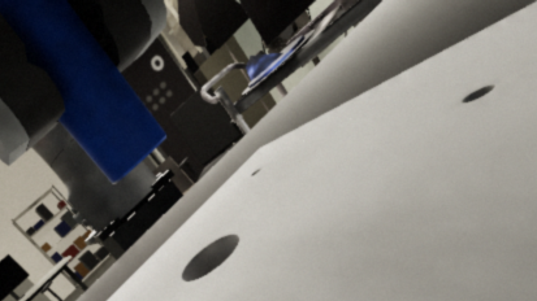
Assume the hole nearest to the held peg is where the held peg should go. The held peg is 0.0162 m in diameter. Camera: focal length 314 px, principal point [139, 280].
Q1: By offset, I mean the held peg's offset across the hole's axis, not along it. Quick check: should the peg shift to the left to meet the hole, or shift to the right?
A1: It should shift to the left.
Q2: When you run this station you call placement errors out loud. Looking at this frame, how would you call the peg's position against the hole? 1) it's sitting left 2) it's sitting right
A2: 2
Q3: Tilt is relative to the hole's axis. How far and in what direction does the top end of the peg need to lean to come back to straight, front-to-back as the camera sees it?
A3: 2.4° away from the camera
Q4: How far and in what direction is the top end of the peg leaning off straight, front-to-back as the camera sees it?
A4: 2.4° toward the camera
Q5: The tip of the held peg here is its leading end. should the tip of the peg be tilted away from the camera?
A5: no
